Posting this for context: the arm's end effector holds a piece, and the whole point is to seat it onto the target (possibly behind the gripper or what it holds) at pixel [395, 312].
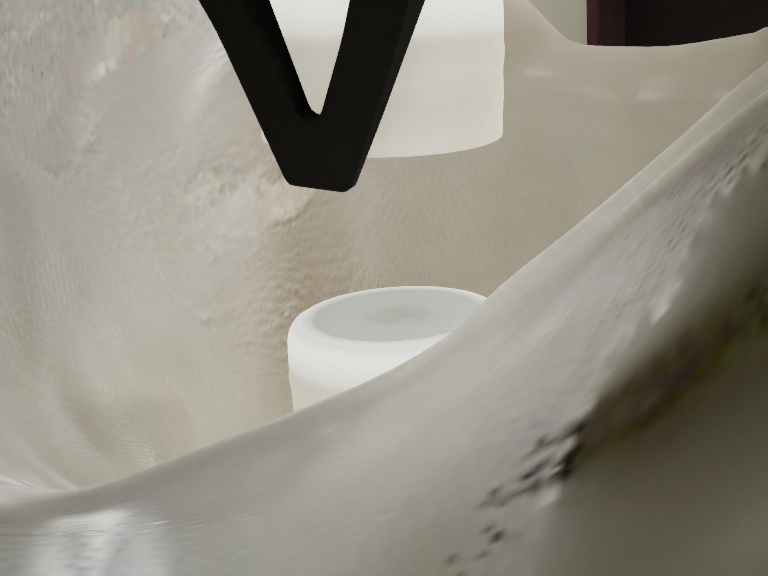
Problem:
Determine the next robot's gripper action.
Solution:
Tilt the piece's top 3° left and 3° away from the camera, pivoting on its lower end. Then push it straight on.

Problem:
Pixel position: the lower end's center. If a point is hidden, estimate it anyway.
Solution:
(382, 132)

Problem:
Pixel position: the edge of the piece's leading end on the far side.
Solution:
(380, 113)

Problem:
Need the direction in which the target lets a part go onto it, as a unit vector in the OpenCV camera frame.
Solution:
[0.08, 0.96, 0.28]

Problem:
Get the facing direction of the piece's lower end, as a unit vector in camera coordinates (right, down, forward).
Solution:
[0.02, 0.94, 0.34]

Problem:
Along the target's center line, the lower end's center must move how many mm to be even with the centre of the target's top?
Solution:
42.3 mm

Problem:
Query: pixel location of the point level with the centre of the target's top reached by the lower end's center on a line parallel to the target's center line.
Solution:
(395, 312)

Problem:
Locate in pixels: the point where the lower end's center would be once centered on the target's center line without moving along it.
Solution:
(382, 132)

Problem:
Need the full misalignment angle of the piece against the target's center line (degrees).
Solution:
5°
